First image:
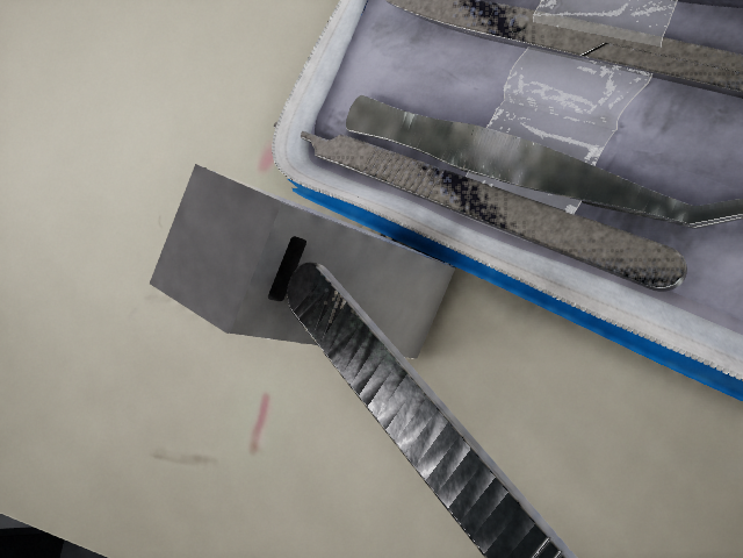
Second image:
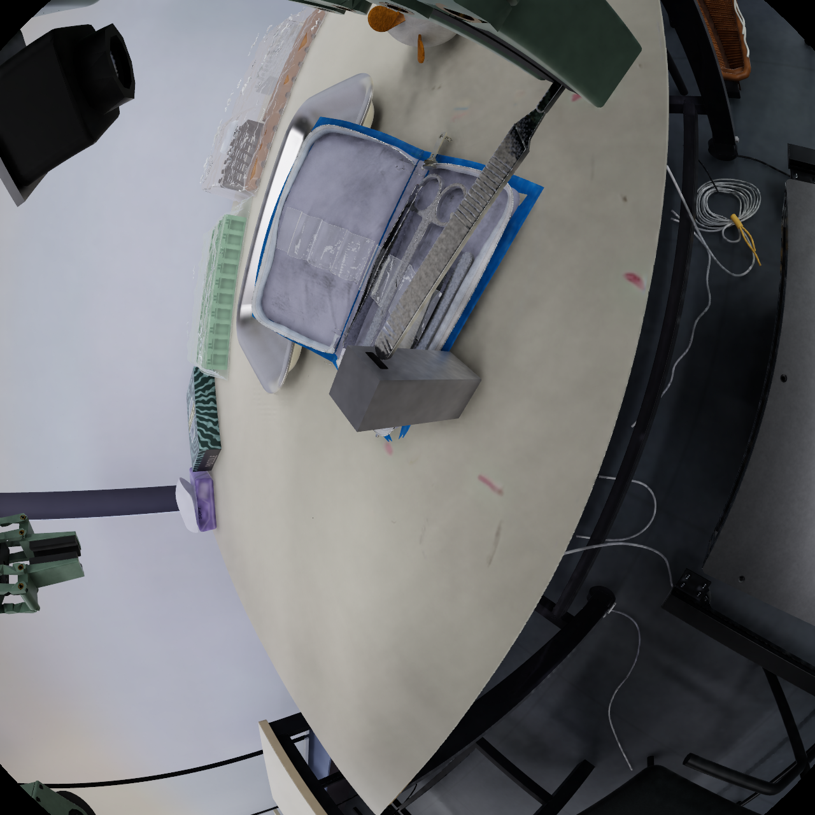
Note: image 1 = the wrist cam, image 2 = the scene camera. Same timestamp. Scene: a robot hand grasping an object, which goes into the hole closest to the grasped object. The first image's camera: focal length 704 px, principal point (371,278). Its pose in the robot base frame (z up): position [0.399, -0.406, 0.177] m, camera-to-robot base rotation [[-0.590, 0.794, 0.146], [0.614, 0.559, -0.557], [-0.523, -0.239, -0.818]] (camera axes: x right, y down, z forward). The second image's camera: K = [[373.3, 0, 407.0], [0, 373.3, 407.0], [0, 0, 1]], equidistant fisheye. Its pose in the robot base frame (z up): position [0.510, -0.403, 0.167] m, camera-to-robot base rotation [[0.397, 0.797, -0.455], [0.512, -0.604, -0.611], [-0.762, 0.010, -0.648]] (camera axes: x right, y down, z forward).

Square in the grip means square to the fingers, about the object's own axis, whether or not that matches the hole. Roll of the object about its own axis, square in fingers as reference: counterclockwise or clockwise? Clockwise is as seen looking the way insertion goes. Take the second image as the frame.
counterclockwise
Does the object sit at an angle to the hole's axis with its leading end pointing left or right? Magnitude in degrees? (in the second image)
left, 6°
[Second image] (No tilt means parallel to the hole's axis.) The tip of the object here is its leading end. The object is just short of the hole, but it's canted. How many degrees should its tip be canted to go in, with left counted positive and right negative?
-6°
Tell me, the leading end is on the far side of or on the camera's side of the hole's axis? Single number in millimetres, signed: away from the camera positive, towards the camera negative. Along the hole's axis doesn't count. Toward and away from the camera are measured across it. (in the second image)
-0.1
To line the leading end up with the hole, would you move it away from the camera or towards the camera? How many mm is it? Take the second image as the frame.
away, 0.1 mm
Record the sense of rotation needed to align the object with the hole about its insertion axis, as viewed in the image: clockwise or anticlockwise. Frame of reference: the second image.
clockwise
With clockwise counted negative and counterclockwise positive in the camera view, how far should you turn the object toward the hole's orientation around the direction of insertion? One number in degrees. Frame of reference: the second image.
-3°
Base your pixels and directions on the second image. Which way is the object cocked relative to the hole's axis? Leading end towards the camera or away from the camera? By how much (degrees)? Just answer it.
away, 16°
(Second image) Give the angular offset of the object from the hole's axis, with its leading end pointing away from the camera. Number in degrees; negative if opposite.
+16
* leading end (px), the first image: (295,274)
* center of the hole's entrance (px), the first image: (287,269)
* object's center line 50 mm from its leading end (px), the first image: (472,487)
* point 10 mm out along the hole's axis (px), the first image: (327,289)
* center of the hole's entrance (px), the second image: (376,360)
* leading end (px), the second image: (379,355)
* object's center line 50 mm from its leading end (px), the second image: (444,251)
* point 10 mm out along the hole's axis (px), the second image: (386,338)
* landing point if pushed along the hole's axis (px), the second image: (376,360)
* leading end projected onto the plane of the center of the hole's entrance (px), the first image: (287,270)
